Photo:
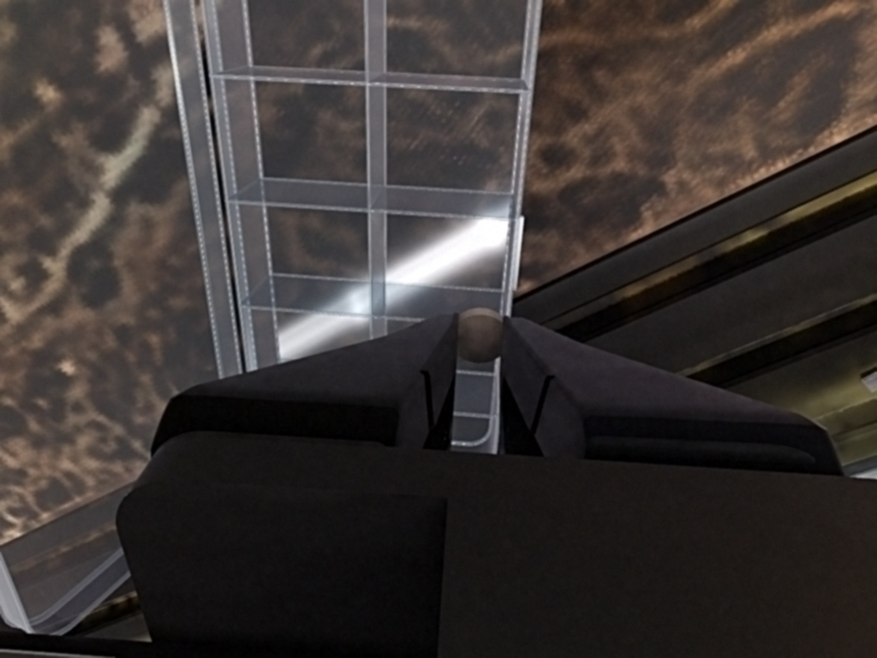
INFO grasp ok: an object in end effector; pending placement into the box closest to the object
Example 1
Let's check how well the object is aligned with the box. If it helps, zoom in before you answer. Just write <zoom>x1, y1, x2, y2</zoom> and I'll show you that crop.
<zoom>290, 140, 690, 540</zoom>
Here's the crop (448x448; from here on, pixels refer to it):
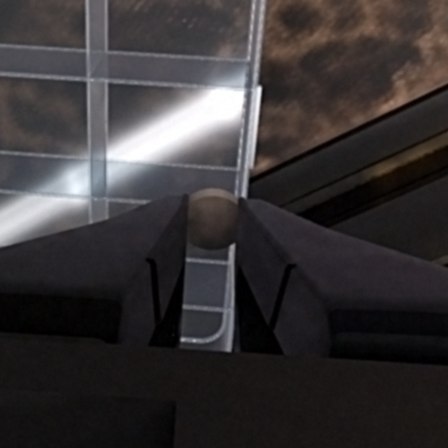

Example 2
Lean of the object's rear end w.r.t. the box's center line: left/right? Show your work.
Leading end at (212, 212)
10 mm back along its center line: (212, 245)
If it were straight, that would be at (210, 239)
The difference has a component of 3.9 px right
At about 5.84 px/mm, that's 3.9 / 5.84 = 0.7 mm
Its rear end leans asin(0.7 / 10) = 4° that way, so its leading end points left
Final answer: Right

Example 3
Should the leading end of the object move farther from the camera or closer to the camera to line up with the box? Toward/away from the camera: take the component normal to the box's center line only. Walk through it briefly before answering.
Leading end at (212, 212), box at (167, 146)
Gap along the axis ≈ 11.2 mm
Pushed straight in, it lands at (214, 186)
Its miss has a component of 32.4 px farther from the camera
Scale that way ≈ 4.67 px/mm
Offset = 32.4 / 4.67 = 6.9 mm
Final answer: Closer
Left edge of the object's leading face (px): (179, 208)
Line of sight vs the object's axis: 35 degrees
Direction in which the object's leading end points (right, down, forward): [0.04, -0.57, 0.82]
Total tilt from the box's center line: 8 degrees
